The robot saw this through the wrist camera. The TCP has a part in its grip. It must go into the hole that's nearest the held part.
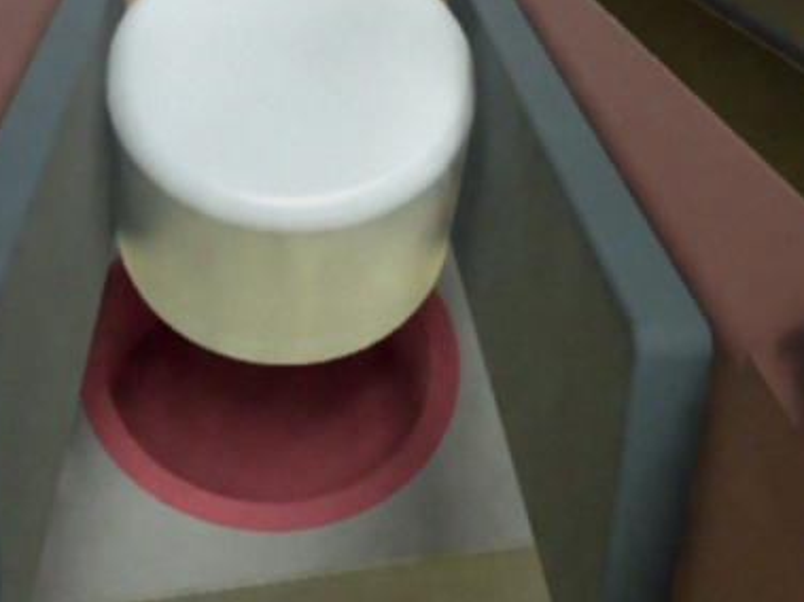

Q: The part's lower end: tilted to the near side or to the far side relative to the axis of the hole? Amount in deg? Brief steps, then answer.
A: If it were straight, the part would be seen about 37° from end-on
It's seen about 32° from end-on
Its rear end leans 37 - 32 = 5° to the near side, so its lower end points to the far side
=> Far side, 5°
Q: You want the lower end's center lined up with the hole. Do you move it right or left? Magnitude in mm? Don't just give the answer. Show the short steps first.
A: Lower end at (282, 217), hole at (268, 351)
Gap along the axis ≈ 23.3 mm
Pushed straight in, it lands at (270, 367)
Its miss has a component of 3.4 px right
Scale that way ≈ 10.7 px/mm
Offset = 3.4 / 10.7 = 0.3 mm
=> Left, 0.3 mm
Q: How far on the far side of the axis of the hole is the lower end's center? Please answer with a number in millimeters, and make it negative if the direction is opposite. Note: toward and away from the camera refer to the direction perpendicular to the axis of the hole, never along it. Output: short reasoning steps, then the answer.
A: Lower end at (282, 217), hole at (268, 351)
Gap along the axis ≈ 23.3 mm
Pushed straight in, it lands at (270, 367)
Its miss has a component of 16.0 px to the near side
Scale that way ≈ 9.26 px/mm
Offset = 16.0 / 9.26 = 1.7 mm
=> -1.7
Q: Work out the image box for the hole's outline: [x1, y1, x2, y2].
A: [103, 219, 431, 502]
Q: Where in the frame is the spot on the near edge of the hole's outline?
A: (255, 502)
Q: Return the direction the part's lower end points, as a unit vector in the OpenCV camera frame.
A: [-0.01, 0.57, 0.82]
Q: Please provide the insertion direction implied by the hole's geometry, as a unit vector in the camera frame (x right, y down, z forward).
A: [-0.03, 0.63, 0.78]
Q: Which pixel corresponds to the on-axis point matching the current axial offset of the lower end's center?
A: (280, 200)
